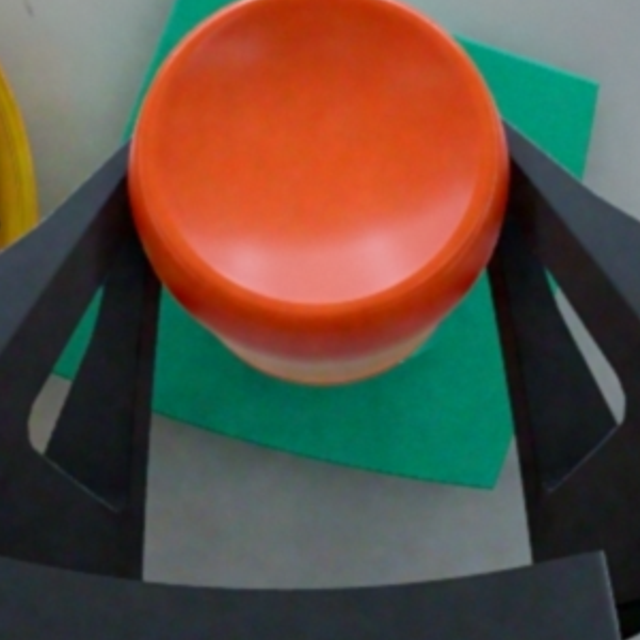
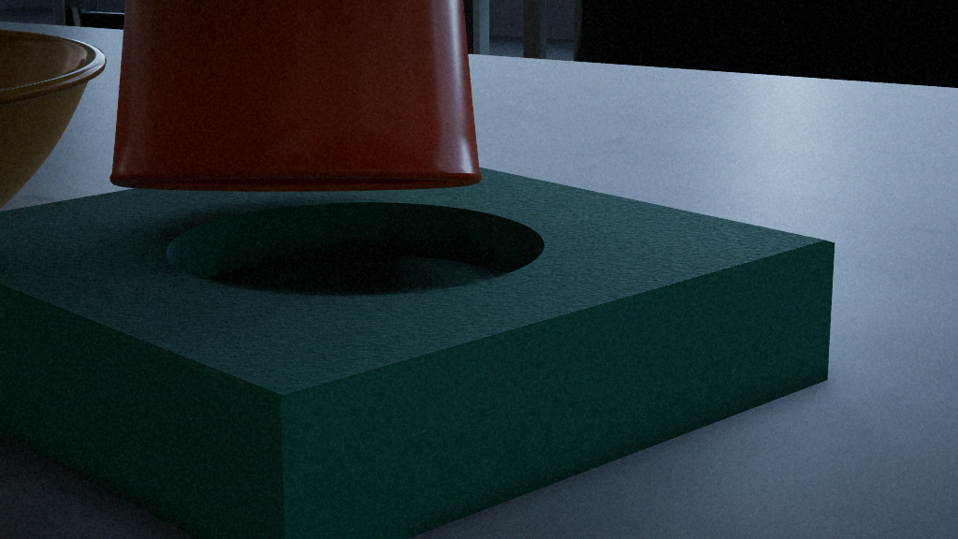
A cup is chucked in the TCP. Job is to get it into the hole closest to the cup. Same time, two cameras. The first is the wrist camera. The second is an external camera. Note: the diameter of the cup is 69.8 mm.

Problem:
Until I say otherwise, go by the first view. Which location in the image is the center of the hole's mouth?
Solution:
(365,246)

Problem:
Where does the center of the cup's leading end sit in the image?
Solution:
(323,250)

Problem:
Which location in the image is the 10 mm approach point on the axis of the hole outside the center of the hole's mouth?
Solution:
(372,247)

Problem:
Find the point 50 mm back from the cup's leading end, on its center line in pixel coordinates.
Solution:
(320,204)

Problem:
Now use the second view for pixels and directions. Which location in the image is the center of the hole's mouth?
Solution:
(356,243)

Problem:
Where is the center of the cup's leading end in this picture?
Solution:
(298,185)

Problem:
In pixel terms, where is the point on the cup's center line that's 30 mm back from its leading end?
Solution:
(296,27)

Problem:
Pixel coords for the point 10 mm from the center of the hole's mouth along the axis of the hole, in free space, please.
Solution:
(355,191)

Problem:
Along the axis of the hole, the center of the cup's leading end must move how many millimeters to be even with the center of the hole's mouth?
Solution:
10.0 mm

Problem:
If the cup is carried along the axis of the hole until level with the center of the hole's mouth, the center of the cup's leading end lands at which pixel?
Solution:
(299,236)

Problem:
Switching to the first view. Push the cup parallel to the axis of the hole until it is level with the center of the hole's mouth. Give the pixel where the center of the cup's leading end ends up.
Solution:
(319,248)

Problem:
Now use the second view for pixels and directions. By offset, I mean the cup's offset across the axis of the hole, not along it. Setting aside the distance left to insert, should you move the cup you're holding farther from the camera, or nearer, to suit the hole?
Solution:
Nearer

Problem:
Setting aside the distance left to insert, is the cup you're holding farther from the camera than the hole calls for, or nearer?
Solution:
Farther

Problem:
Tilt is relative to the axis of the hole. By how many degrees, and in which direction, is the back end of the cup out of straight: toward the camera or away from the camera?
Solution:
14°, away from the camera

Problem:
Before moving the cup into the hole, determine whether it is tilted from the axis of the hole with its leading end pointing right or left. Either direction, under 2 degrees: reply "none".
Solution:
none

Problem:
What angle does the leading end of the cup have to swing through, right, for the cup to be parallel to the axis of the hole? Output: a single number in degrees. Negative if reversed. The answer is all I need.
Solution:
1

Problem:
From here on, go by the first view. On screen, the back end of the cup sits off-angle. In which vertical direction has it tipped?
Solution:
Up
